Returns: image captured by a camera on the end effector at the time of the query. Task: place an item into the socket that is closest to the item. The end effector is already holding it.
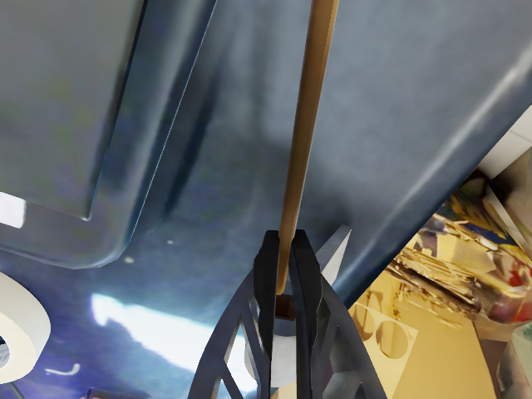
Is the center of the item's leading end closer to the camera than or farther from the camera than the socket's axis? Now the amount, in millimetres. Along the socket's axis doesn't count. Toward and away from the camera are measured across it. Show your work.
Leading end at (277, 289), socket at (283, 306)
Gap along the axis ≈ 8.0 mm
Pushed straight in, it lands at (275, 303)
Its miss has a component of 1.0 px farther from the camera
Scale that way ≈ 2.25 px/mm
Offset = 1.0 / 2.25 = 0.4 mm
Answer: 0.4 mm farther
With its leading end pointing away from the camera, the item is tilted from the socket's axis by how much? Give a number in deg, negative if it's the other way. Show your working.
If it were straight, the item would be seen about 39° from end-on
It's seen about 32° from end-on
Its back end leans 39 - 32 = 7° closer to the camera, so its leading end points farther from the camera
Answer: 7
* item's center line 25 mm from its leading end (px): (284, 246)
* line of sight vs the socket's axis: 37 degrees
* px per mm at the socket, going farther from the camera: 2.3
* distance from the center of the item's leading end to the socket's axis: 3.4 mm
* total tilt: 8 degrees
